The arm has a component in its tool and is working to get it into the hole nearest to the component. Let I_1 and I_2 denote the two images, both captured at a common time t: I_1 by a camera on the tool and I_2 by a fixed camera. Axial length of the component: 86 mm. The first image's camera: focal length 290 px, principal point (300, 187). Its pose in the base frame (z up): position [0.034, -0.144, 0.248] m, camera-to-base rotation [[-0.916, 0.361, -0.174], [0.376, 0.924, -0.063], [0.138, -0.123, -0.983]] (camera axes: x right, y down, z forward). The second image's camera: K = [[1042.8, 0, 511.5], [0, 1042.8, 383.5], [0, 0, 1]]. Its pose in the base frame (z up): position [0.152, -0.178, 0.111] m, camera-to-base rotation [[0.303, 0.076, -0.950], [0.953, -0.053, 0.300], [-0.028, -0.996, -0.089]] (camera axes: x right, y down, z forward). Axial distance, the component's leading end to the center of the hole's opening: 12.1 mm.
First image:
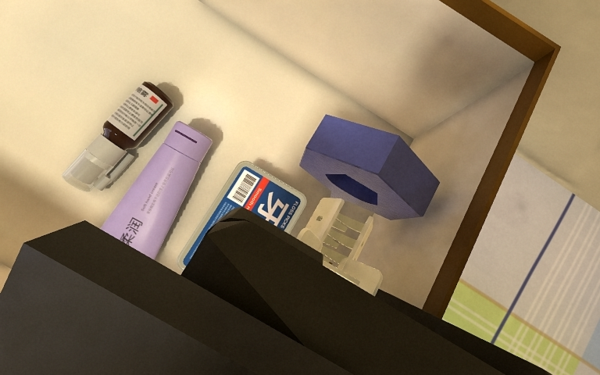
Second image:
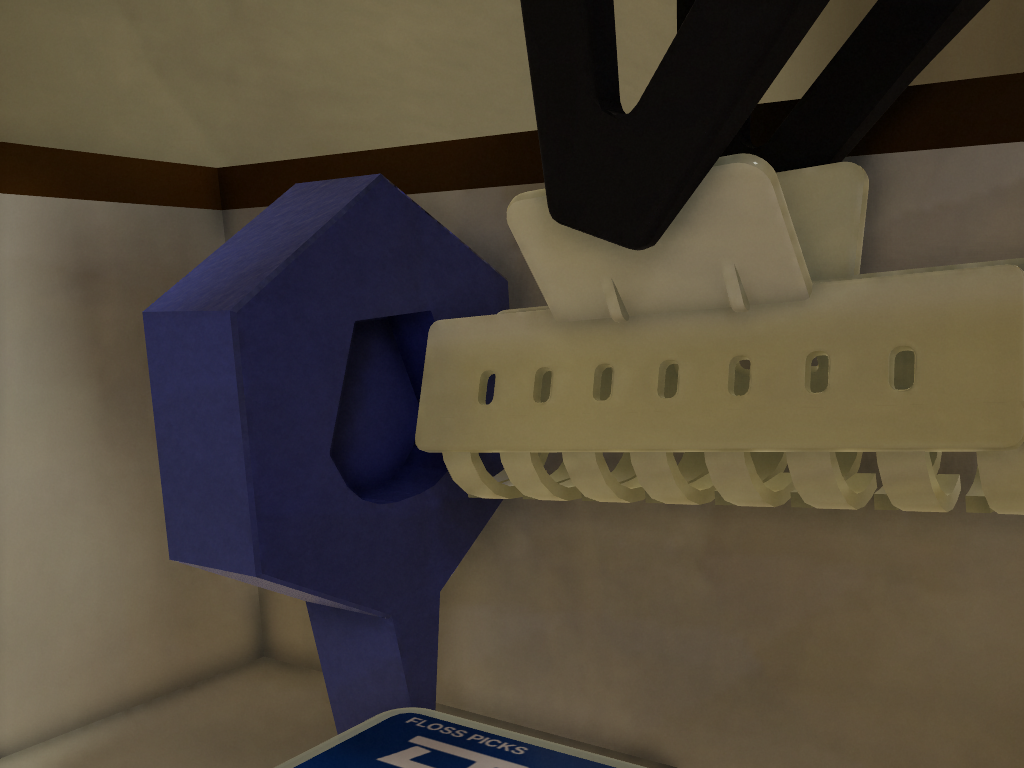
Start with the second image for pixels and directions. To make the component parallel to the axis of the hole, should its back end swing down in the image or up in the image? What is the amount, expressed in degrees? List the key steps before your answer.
Leading end at (473, 404)
50 mm back along its center line: (757, 393)
If it were straight, that would be at (758, 418)
The difference has a component of 24.7 px up in the image
At about 7.2 px/mm, that's 24.7 / 7.2 = 3.4 mm
Its back end leans asin(3.4 / 50) = 4° that way, so its leading end points down in the image
Answer: 4° down

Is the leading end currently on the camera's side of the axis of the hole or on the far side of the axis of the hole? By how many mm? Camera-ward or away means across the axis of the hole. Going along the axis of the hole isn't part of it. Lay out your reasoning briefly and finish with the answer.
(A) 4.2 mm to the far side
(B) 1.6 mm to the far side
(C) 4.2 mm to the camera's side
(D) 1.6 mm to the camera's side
The second image: leading end at (473, 404), hole at (401, 407)
The first image: leading end at (349, 210), hole at (353, 188)
Let g be the gap along the axis, d the offset away from the second image's camera, and s the offset downward in the second image
s ≈ -1.2 mm
In the second image it looks 11.8 mm out along the axis: 0.75 g + 0.66 d = 11.8
In the first image it looks 4.4 mm across the axis (right is positive): 0.94 d - 0.35 s = 4.4
Solving: g = 12.0 mm, d = 4.2 mm
Answer: A

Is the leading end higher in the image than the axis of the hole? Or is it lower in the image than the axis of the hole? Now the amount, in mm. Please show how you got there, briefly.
Leading end at (473, 404), hole at (401, 407)
Gap along the axis ≈ 12.1 mm
Pushed straight in, it lands at (418, 401)
Its miss has a component of 7.1 px up in the image
Scale that way ≈ 5.82 px/mm
Offset = 7.1 / 5.82 = 1.2 mm
Answer: 1.2 mm higher

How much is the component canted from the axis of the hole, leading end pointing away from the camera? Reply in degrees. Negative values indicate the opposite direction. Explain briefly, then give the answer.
If it were straight, the component would be seen about 53° from end-on
It's seen about 52° from end-on
Its back end leans 53 - 52 = 1° towards the camera, so its leading end points away from the camera
Answer: +1

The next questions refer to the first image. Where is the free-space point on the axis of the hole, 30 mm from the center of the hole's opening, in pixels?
(327, 235)

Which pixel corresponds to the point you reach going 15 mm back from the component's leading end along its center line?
(337, 234)

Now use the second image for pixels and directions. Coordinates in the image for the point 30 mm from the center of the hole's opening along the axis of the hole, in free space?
(549, 415)

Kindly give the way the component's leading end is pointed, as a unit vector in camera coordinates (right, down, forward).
[-0.81, 0.04, 0.58]

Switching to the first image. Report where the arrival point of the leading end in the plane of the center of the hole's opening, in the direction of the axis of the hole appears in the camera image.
(360, 192)
